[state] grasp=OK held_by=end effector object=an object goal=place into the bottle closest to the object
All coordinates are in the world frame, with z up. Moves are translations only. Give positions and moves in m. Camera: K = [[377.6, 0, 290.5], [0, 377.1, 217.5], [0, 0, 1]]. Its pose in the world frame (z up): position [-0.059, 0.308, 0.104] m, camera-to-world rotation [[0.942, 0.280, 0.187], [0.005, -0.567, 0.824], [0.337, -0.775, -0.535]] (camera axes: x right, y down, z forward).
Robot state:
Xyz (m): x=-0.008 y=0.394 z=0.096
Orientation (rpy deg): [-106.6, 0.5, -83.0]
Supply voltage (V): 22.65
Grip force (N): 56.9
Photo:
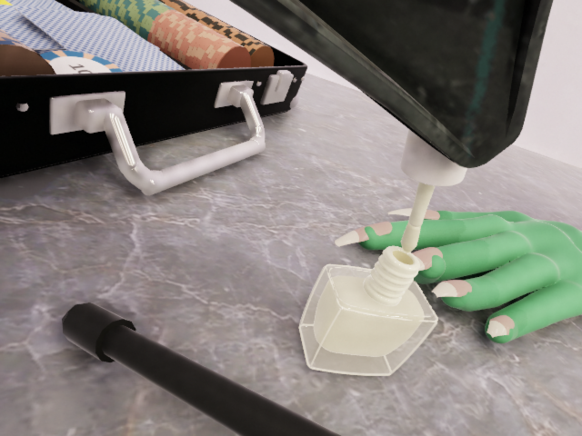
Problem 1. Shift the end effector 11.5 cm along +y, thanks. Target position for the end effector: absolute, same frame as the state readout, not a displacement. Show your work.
Now at x=-0.008 y=0.394 z=0.096
Move by x=0.000 y=0.115 z=0.000
x: -0.008 + 0.000 = -0.008
y: 0.394 + 0.115 = 0.509
z: 0.096 + 0.000 = 0.096
Answer: x=-0.008 y=0.509 z=0.096
